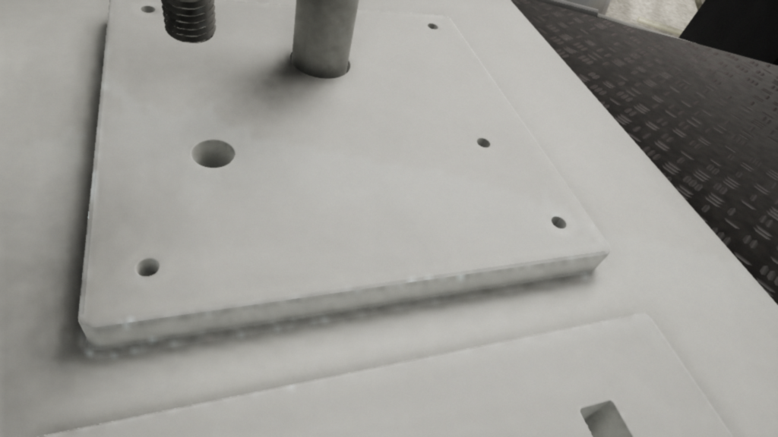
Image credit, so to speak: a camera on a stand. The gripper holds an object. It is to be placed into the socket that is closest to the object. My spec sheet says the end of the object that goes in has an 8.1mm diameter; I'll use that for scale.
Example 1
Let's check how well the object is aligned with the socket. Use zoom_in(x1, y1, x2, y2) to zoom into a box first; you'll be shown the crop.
zoom_in(70, 0, 360, 290)
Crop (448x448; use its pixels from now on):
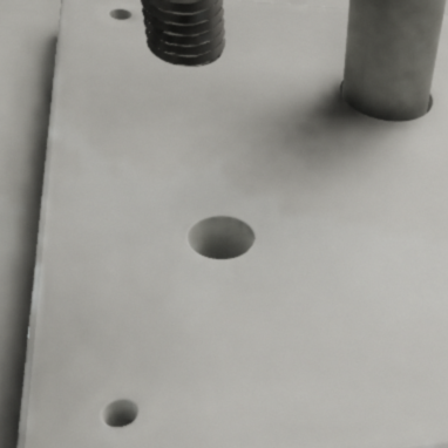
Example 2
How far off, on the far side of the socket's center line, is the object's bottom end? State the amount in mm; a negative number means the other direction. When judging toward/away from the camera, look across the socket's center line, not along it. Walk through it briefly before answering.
Bottom at [187, 46], socket at [221, 236]
Gap along the axis ≈ 29.8 mm
Pushed straight in, it lands at [204, 241]
Its miss has a component of 4.2 px to the near side
Scale that way ≈ 4.79 px/mm
Offset = 4.2 / 4.79 = 0.9 mm
=> -0.9
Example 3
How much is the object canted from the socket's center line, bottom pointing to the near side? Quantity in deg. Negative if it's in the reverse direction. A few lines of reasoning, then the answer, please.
If it were straight, the object would be seen about 60° from end-on
It's seen about 53° from end-on
Its back end leans 60 - 53 = 7° to the near side, so its bottom points to the far side
=> -7
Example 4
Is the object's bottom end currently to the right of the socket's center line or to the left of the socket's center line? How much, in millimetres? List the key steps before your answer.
Bottom at [187, 46], socket at [221, 236]
Gap along the axis ≈ 29.8 mm
Pushed straight in, it lands at [204, 241]
Its miss has a component of 16.9 px left
Scale that way ≈ 7.45 px/mm
Offset = 16.9 / 7.45 = 2.3 mm
=> Left, 2.3 mm
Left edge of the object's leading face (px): [147, 44]
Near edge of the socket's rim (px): [223, 258]
